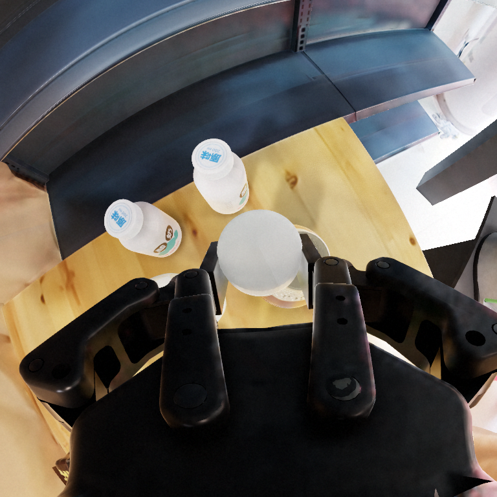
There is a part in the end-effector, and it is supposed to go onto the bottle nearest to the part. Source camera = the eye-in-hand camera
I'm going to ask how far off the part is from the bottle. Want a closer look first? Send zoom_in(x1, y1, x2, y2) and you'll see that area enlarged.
zoom_in(130, 170, 340, 380)
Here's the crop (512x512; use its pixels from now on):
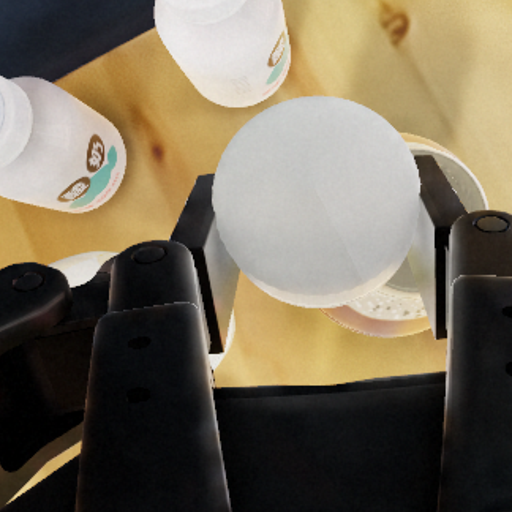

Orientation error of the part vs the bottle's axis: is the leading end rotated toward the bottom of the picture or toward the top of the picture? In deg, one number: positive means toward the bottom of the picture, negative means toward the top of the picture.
+11

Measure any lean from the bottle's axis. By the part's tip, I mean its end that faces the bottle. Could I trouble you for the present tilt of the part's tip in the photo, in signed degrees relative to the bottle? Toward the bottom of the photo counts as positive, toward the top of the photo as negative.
+11°
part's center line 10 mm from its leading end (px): (316, 198)
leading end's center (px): (319, 213)
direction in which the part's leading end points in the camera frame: [0.10, 0.31, 0.94]
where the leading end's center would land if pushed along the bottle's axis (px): (320, 215)
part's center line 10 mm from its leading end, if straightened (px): (319, 208)

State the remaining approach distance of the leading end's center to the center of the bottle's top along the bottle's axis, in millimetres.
Unclear from nearly end-on: about 3 to 18 mm. A look from the side would help.

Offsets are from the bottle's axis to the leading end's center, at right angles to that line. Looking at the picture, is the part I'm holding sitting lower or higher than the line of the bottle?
higher

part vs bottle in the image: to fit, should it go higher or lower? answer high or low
low
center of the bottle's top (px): (417, 220)
